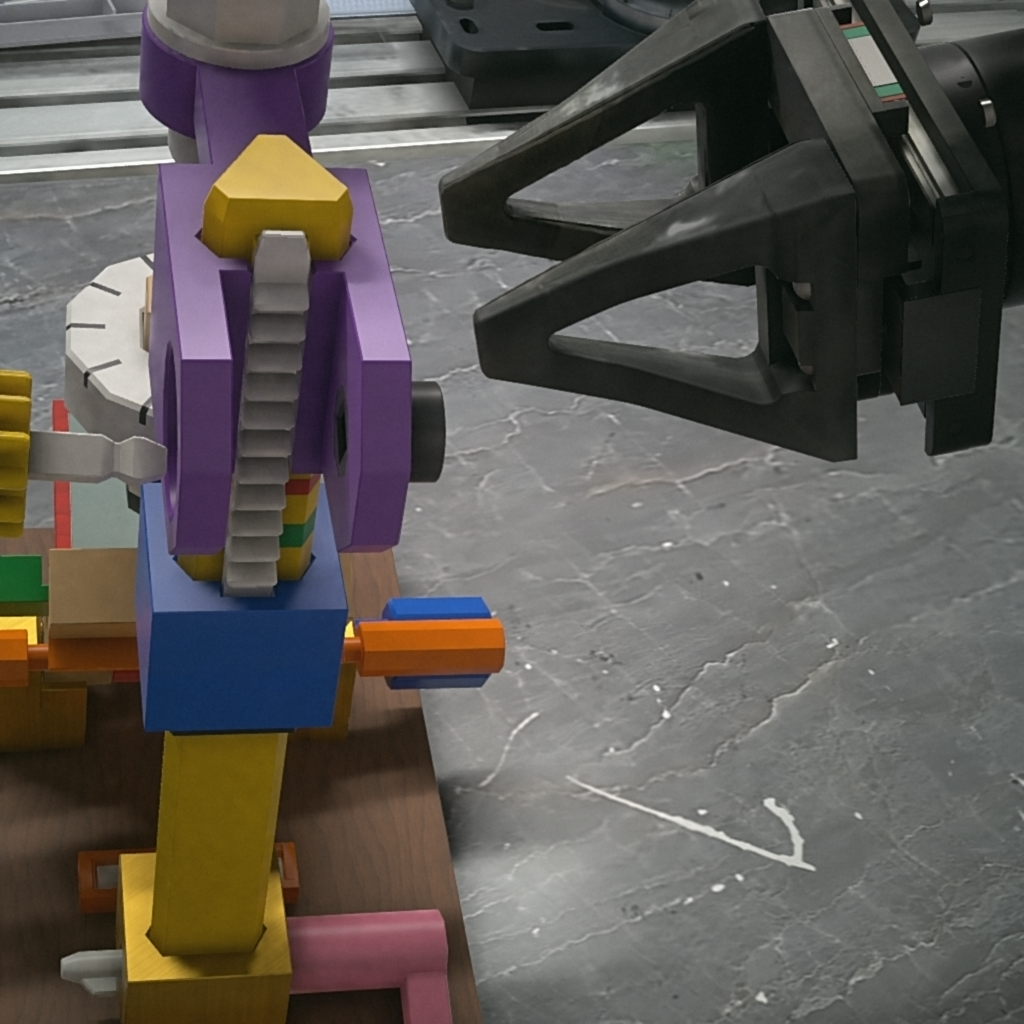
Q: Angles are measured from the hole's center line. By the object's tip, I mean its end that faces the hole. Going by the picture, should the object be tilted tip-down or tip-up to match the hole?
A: tip-up
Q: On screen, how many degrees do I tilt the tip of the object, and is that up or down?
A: 4°, up
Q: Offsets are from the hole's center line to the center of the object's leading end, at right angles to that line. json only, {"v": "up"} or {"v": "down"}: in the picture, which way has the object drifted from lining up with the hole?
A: {"v": "down"}
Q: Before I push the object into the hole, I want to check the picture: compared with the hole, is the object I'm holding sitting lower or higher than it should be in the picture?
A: lower
